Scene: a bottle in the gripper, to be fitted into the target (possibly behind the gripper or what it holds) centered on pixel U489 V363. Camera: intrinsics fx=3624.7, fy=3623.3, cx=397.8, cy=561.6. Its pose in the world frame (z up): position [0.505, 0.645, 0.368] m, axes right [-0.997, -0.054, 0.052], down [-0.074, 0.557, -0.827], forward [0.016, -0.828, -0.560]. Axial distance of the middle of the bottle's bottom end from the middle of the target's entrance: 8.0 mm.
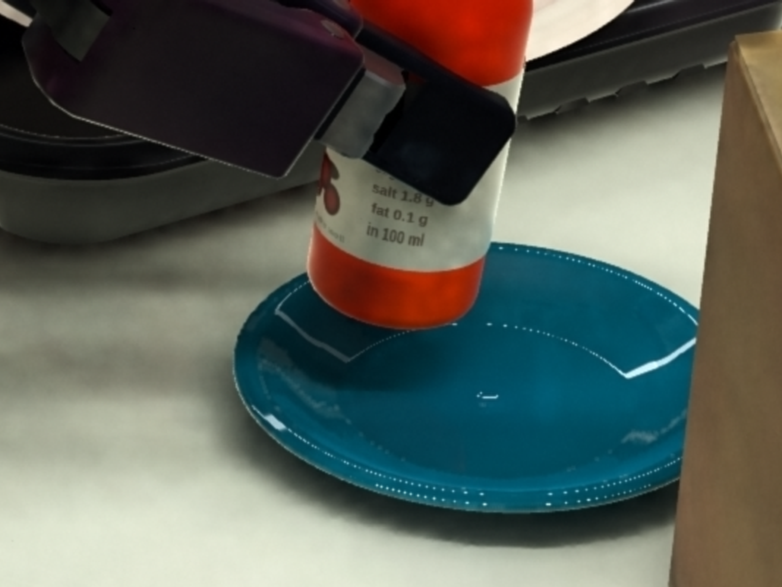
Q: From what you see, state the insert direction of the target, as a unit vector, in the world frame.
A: [0.00, 0.00, -1.00]
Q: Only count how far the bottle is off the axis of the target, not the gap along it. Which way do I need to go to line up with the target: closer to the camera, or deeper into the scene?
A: Closer to the camera.
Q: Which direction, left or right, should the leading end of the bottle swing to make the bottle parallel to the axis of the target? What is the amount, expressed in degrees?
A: Right, 6°
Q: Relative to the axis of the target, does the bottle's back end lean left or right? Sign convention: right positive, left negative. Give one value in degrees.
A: 6
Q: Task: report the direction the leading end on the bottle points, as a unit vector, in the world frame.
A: [0.10, 0.02, -0.99]
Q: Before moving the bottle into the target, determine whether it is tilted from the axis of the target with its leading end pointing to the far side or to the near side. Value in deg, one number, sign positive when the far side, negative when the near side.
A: -1
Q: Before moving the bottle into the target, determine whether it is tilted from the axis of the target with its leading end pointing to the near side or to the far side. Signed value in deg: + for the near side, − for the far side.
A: 1
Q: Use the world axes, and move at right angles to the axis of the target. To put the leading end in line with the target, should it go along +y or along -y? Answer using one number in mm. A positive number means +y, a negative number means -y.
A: 10
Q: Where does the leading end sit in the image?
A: (390, 292)
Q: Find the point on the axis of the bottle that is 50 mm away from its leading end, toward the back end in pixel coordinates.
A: (432, 59)
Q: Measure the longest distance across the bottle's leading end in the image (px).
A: 163 px
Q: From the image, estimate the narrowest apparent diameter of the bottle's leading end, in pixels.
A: 79 px
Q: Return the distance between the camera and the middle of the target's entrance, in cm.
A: 69.7 cm
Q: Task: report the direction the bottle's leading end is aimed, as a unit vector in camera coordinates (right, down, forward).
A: [-0.16, 0.83, 0.54]
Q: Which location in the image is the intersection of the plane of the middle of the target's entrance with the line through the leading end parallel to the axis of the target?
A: (388, 328)
